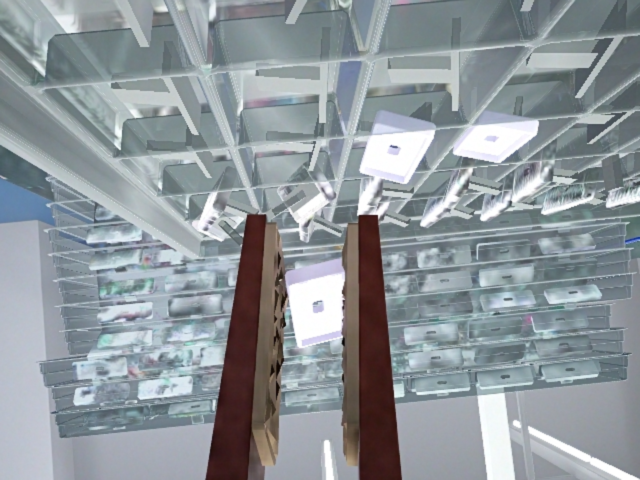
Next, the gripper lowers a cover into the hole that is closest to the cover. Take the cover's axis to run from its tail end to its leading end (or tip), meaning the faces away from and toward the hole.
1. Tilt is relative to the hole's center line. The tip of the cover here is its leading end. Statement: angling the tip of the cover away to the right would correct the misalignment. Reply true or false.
true
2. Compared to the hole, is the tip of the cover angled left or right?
Left.
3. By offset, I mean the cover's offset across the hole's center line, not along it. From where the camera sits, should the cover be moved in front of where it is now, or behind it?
in front
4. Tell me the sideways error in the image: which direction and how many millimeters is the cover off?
Right, 2 mm
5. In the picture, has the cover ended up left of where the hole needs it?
No
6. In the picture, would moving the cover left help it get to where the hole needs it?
Yes
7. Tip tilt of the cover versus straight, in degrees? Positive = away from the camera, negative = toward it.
+22°
